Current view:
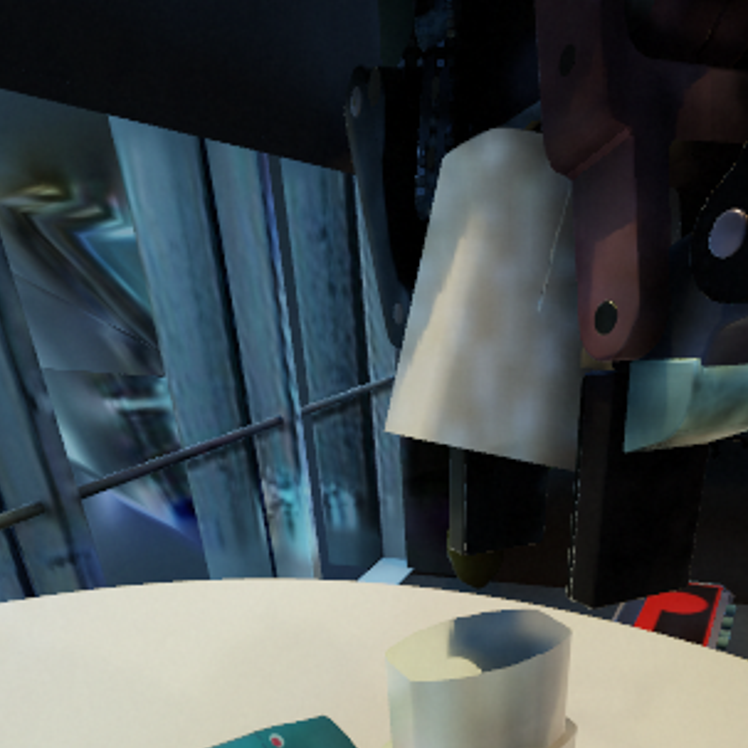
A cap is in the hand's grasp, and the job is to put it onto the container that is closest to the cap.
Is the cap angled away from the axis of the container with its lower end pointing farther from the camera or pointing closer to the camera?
closer
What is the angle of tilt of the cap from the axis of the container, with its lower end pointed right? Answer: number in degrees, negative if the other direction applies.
-15
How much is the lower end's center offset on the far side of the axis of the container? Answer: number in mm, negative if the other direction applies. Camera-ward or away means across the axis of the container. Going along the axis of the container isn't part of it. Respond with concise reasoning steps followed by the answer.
Lower end at x=505, y=457, container at x=478, y=640
Gap along the axis ≈ 37.9 mm
Pushed straight on, it lands at x=503, y=636
Its miss has a component of 4.8 px farther from the camera
Scale that way ≈ 2.23 px/mm
Offset = 4.8 / 2.23 = 2.2 mm
Final answer: 2.2
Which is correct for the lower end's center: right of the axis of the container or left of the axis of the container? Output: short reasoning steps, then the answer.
Lower end at x=505, y=457, container at x=478, y=640
Gap along the axis ≈ 37.9 mm
Pushed straight on, it lands at x=503, y=636
Its miss has a component of 24.5 px right
Scale that way ≈ 4.77 px/mm
Offset = 24.5 / 4.77 = 5.1 mm
Final answer: right
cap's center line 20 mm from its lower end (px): x=537, y=341
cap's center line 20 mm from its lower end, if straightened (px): x=507, y=338
